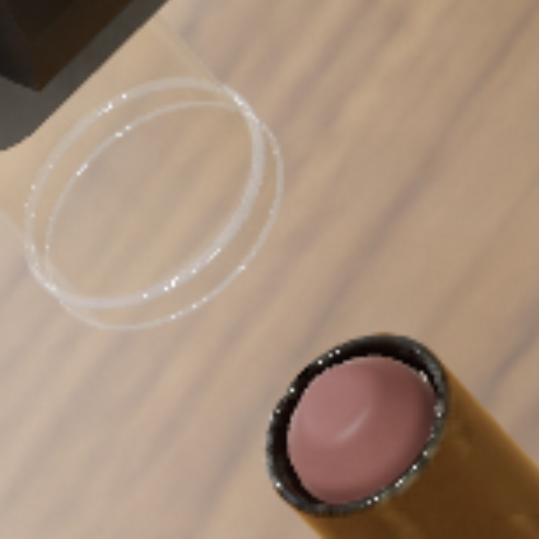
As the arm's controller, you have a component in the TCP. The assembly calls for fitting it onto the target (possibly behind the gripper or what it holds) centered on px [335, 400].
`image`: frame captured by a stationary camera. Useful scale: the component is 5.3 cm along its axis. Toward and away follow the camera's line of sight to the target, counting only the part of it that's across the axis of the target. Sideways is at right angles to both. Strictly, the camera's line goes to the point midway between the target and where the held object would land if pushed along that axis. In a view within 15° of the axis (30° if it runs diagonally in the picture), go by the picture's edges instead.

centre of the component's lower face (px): (164, 215)
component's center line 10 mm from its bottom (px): (91, 134)
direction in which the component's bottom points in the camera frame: [0.41, 0.58, 0.70]
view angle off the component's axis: 46°
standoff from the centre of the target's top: 32 mm
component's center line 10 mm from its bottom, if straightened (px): (90, 137)
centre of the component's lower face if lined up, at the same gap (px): (112, 166)
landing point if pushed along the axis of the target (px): (387, 450)

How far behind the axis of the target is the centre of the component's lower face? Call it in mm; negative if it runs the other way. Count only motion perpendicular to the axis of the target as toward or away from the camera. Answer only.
-7

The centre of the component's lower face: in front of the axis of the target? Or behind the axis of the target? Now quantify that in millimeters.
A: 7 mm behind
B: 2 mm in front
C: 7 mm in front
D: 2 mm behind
C

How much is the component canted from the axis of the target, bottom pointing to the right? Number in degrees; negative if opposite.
-1
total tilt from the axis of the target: 1°
